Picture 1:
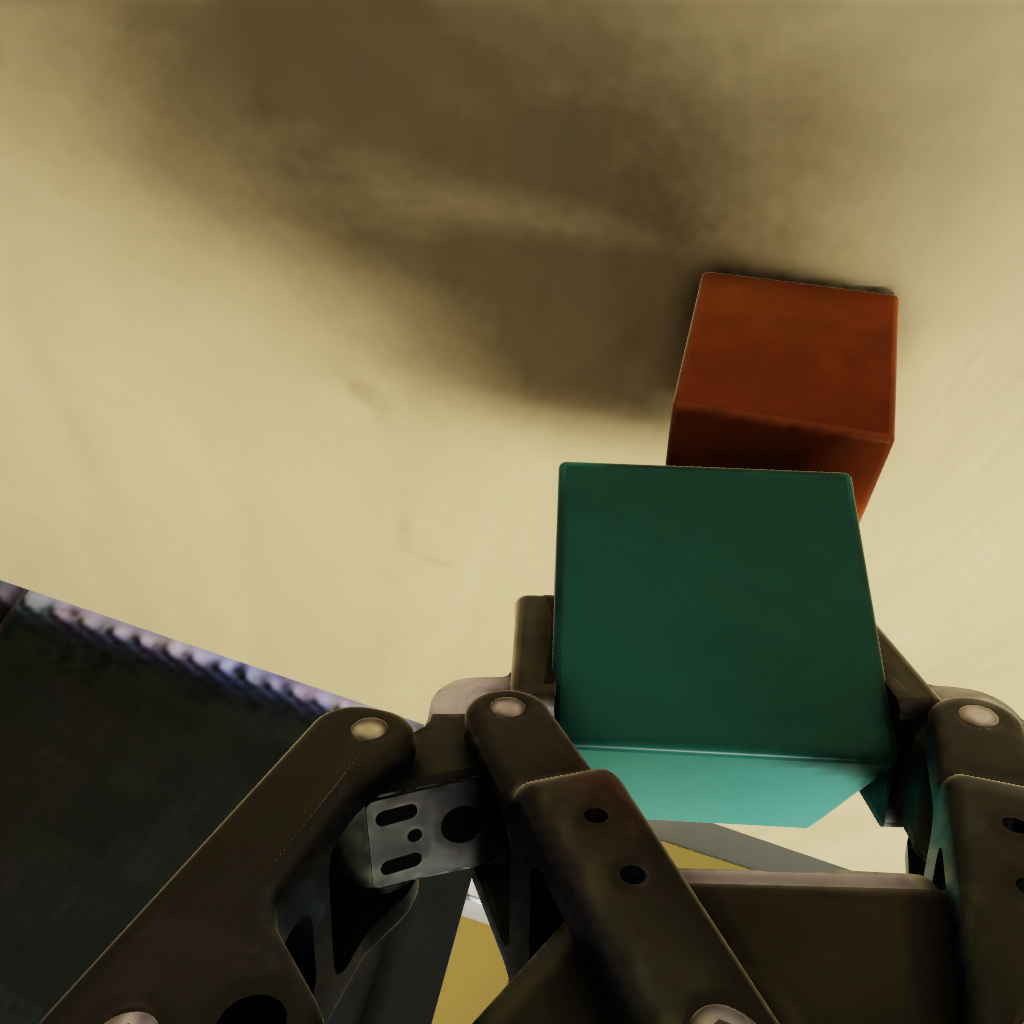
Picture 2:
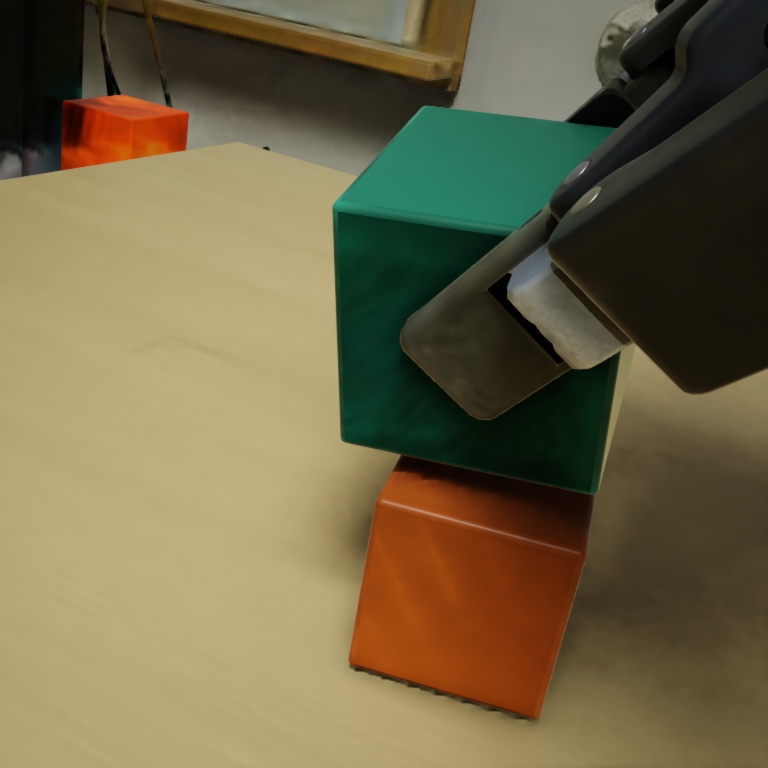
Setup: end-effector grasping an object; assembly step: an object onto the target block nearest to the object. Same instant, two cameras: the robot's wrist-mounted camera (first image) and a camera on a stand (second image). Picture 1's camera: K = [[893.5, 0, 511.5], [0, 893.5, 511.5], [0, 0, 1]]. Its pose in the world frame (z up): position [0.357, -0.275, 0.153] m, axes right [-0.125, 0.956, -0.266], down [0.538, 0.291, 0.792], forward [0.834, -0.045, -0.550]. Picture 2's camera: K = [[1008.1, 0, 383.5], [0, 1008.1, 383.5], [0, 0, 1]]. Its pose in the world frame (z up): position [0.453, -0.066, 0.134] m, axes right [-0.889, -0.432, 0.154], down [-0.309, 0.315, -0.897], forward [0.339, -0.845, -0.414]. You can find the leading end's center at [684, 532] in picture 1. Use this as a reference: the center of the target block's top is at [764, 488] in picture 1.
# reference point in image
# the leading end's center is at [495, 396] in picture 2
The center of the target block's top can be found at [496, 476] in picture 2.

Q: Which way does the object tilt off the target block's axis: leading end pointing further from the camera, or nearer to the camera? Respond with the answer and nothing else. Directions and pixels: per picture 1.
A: nearer

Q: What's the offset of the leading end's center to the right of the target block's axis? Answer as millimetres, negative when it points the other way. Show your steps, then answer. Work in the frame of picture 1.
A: Leading end at [684, 532], target block at [764, 488]
Gap along the axis ≈ 10.6 mm
Pushed straight on, it lands at [693, 490]
Its miss has a component of 69.6 px to the left
Scale that way ≈ 5.15 px/mm
Offset = 69.6 / 5.15 = 13.5 mm
=> -13.5

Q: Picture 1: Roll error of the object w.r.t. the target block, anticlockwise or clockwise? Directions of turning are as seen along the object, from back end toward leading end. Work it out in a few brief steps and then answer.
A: Across its leading end, its midline runs from [555, 526] to [815, 537]
Matched to the target block, that would run from [555, 530] to [817, 534]
So it's rolled about 3° clockwise
=> clockwise

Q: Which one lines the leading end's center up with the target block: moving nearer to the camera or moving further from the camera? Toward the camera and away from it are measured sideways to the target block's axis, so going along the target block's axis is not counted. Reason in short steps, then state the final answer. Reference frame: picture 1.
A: Picture 1: leading end at [684, 532], target block at [764, 488]
Picture 2: leading end at [495, 396], target block at [496, 476]
Let g be the gap along the axis, d the offset away from picture 1's camera, and s the offset to the right in picture 1
s ≈ -13.5 mm
In picture 1 it looks 10.4 mm out along the axis: 0.78 g + 0.62 d + 0.03 s = 10.4
In picture 2 it looks -3.8 mm across the axis (right is positive): -1.0 d - 0.02 s = -3.8
Solving: g = 10.6 mm, d = 4.1 mm
=> nearer

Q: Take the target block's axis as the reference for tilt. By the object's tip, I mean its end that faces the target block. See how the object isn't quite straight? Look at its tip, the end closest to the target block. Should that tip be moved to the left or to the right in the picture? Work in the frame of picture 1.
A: Right

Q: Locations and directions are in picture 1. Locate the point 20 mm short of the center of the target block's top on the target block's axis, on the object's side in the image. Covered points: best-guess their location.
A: [751, 573]

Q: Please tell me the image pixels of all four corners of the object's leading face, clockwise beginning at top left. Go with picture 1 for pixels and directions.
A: [559, 458], [854, 470], [784, 591], [553, 580]

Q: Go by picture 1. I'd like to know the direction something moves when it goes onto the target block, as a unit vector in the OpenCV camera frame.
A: [0.27, -0.79, 0.55]

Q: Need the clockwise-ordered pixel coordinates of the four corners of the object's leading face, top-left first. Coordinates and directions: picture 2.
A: [417, 316], [634, 355], [596, 500], [338, 444]

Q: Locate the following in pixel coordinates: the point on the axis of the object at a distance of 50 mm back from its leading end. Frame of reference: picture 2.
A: [514, 164]

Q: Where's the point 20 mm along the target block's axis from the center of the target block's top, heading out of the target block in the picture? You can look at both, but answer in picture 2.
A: [517, 385]

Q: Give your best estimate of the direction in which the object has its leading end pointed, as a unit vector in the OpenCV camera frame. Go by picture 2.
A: [0.00, 0.82, 0.57]

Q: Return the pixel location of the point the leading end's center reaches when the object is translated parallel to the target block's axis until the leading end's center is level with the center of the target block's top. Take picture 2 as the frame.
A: [485, 442]

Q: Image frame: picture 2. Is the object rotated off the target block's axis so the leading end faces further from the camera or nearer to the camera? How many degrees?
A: further, 11 degrees

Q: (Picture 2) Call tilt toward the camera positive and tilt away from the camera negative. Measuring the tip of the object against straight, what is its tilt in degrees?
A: -11°
